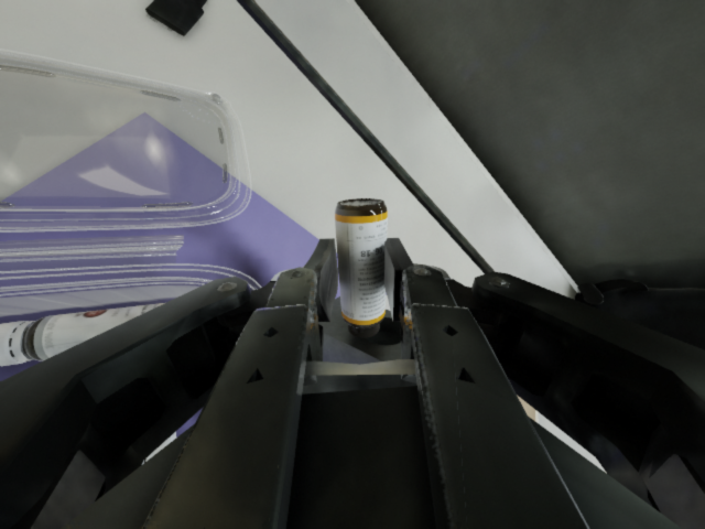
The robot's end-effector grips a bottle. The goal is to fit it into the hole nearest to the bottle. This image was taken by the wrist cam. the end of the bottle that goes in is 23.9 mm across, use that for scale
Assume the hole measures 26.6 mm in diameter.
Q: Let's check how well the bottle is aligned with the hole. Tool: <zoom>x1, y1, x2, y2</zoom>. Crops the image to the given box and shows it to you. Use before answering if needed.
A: <zoom>240, 180, 450, 390</zoom>
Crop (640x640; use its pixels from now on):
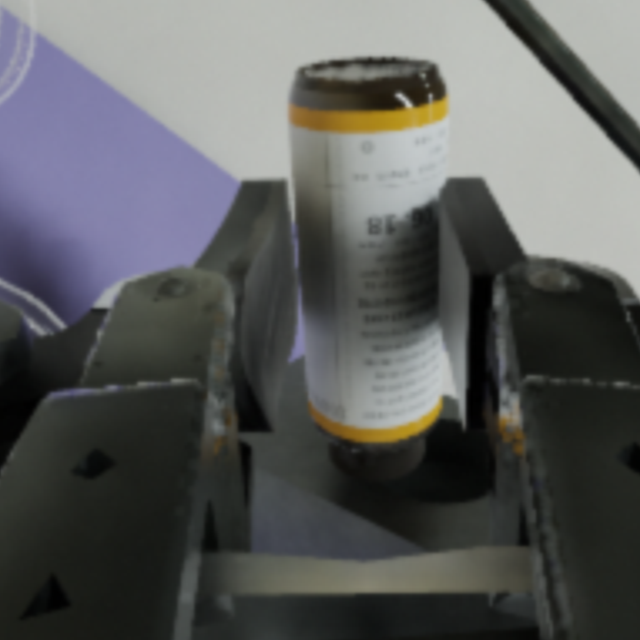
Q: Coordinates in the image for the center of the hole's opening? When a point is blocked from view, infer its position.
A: (438, 457)
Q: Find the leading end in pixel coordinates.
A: (375, 447)
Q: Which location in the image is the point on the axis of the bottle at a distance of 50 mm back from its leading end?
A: (369, 196)
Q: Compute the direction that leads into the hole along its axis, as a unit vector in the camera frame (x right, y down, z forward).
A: [0.04, 0.94, 0.33]
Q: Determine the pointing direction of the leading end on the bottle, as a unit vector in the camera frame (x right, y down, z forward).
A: [0.04, 0.91, 0.41]
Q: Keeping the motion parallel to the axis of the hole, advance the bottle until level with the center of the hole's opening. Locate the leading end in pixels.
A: (376, 460)
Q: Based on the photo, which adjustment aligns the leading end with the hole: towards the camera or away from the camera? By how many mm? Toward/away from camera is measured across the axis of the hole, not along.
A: Away, 1.4 mm
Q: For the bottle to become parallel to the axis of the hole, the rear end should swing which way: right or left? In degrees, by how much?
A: 0°
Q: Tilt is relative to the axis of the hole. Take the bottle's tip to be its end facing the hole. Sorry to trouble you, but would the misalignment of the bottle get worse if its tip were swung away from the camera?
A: Yes
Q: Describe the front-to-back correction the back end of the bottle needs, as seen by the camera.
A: Leaning away from the camera
